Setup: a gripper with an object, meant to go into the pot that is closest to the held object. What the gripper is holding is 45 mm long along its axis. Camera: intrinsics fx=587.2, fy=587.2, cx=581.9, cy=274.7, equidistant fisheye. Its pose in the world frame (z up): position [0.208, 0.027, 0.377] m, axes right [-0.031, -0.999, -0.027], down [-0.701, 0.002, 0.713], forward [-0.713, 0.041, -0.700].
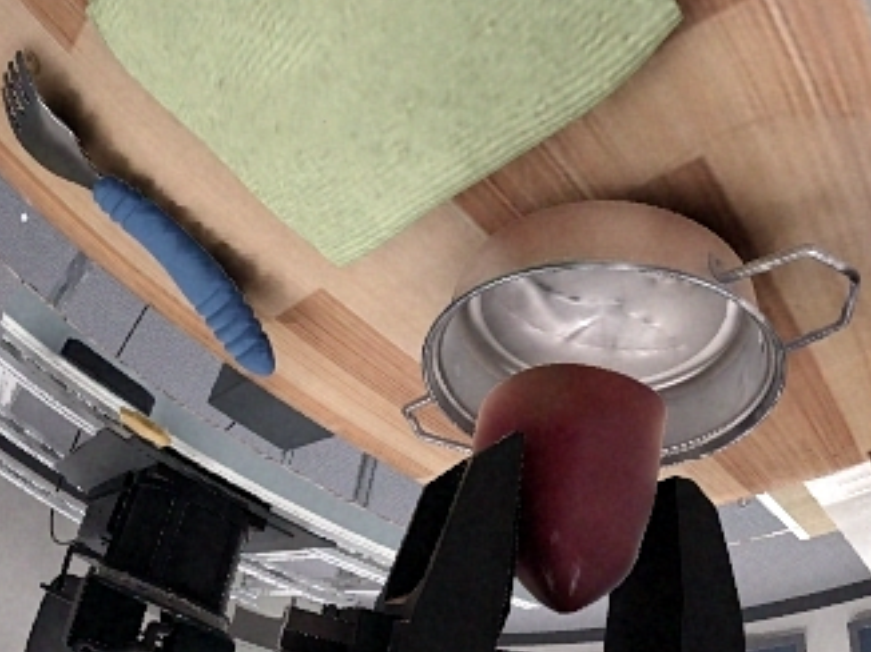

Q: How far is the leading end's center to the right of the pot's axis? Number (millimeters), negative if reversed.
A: -7.0

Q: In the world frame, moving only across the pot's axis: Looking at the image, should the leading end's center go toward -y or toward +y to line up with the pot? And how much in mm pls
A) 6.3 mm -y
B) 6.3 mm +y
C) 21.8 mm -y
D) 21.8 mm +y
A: A

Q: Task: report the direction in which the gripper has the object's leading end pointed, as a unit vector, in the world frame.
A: [0.00, 0.02, -1.00]

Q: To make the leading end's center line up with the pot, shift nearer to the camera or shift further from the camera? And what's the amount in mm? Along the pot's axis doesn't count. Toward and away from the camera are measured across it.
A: further, 20.3 mm

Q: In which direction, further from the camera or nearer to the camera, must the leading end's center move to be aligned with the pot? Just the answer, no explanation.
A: further

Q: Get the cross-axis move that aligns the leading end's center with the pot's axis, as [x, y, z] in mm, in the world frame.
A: [-20.5, -6.3, 0.0]

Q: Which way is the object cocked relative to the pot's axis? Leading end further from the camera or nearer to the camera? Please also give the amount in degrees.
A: 0°

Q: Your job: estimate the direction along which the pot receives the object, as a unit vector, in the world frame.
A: [0.00, 0.00, -1.00]

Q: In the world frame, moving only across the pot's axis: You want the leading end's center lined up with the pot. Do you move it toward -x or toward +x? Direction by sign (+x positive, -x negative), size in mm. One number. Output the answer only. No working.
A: -20.5
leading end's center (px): (571, 415)
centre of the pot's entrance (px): (601, 395)
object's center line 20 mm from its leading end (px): (570, 500)
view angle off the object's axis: 59°
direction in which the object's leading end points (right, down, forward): [0.01, -0.71, 0.70]
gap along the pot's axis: 18.6 mm
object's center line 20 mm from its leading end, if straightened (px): (568, 500)
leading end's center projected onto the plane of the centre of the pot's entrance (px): (574, 348)
